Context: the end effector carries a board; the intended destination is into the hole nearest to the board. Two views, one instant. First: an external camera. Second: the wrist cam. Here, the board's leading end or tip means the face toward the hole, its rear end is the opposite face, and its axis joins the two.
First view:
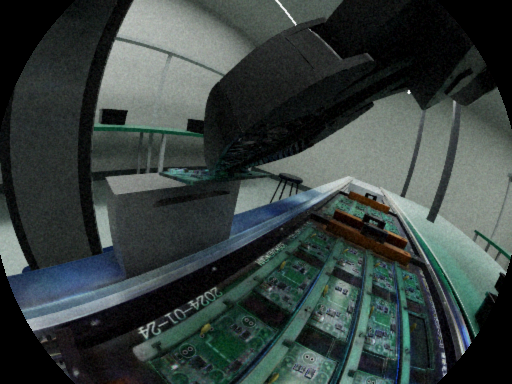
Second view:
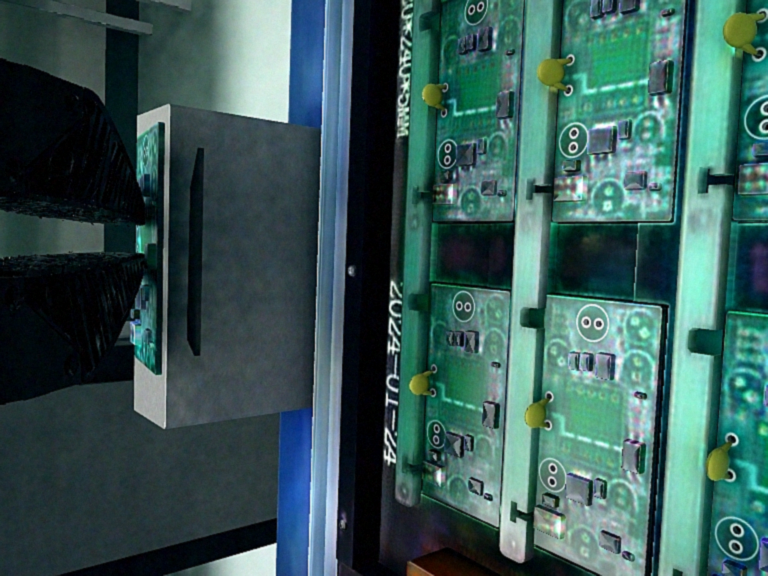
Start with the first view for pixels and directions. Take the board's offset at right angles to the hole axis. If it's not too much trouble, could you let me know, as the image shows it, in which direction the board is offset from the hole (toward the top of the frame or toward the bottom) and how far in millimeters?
Toward the top of the frame, 18.1 mm
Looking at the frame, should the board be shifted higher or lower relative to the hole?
Lower
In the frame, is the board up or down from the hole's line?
It's up from the line in the frame.
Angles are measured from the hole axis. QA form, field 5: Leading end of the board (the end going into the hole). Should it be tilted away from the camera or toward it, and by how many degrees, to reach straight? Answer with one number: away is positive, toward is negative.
-4°
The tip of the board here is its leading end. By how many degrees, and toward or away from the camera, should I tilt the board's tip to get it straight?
4 degrees, toward the camera.
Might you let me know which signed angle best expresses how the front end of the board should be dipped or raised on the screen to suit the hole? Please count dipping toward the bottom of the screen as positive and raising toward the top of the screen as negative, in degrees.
-8°
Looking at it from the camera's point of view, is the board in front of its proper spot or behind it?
front
